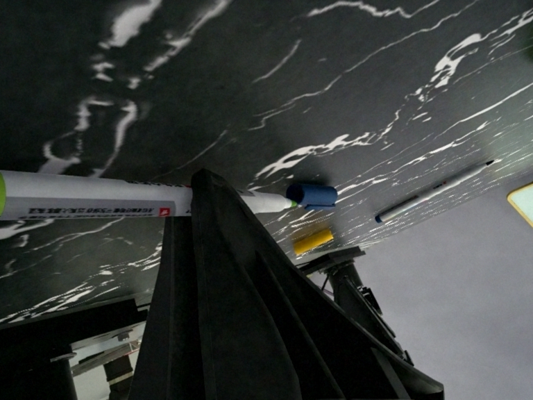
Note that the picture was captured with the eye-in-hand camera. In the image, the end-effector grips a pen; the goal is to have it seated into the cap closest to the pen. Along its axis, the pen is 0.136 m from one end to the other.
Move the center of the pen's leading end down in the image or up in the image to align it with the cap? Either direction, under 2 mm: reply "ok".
Up

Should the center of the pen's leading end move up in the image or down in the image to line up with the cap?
Up

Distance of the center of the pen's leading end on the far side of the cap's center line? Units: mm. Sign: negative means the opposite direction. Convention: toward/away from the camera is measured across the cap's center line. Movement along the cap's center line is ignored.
-2.0

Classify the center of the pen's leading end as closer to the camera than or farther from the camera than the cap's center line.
Closer

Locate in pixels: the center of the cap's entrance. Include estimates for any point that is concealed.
(295, 194)

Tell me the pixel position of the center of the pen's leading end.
(295, 203)

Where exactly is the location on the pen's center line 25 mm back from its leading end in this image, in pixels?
(267, 202)

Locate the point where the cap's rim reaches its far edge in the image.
(287, 193)

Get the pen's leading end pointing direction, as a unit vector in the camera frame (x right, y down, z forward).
[0.55, 0.02, 0.83]

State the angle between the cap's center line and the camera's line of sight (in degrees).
30

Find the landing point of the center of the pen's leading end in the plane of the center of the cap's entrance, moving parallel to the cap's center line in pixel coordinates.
(298, 203)
